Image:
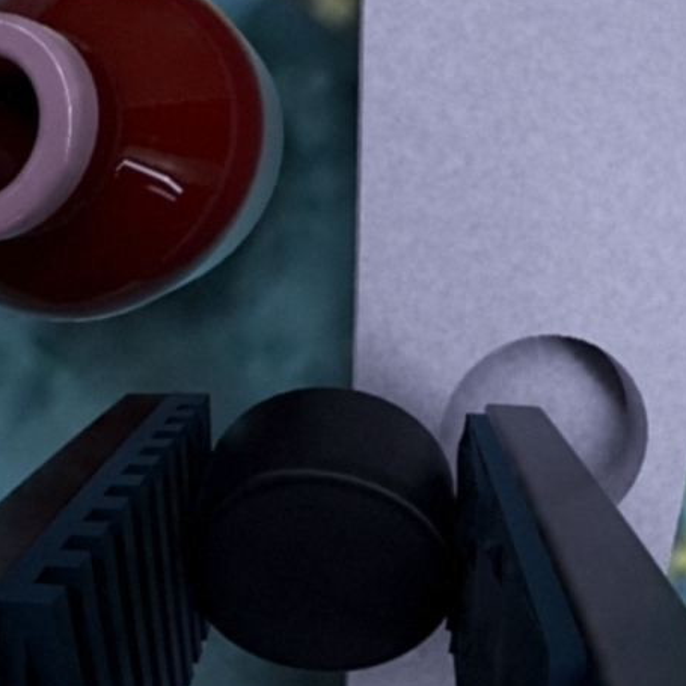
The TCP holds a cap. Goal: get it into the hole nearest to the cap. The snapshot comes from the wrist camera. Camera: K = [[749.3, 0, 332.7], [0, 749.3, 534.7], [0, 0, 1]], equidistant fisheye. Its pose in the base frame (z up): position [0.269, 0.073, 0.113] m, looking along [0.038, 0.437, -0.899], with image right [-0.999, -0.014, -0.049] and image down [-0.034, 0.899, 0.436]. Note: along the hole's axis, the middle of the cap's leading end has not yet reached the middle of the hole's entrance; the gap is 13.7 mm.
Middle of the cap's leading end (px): (329,496)
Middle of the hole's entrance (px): (546,441)
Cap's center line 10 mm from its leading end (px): (322,558)
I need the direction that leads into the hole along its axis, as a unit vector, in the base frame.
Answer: [0.00, 0.00, -1.00]
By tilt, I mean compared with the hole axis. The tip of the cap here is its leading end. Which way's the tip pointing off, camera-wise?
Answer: Toward the camera.
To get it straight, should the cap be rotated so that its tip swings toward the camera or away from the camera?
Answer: Away from the camera
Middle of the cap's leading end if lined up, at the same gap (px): (573,484)
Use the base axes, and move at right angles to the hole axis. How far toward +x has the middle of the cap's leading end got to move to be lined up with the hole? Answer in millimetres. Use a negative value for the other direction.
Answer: -26
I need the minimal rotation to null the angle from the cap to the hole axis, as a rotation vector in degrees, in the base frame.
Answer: [13, 0, 0]
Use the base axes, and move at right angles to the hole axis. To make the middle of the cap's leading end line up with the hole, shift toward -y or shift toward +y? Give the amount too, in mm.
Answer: 2 mm -y
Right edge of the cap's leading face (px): (451,469)
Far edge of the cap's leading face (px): (364,585)
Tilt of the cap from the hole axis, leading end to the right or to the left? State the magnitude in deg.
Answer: 4 deg right
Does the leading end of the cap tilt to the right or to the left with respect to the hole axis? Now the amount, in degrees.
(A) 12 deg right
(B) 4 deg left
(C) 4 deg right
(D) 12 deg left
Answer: C
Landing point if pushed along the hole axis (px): (335,452)
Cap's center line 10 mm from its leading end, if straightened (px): (323,538)
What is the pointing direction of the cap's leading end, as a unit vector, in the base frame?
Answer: [-0.01, -0.22, -0.98]
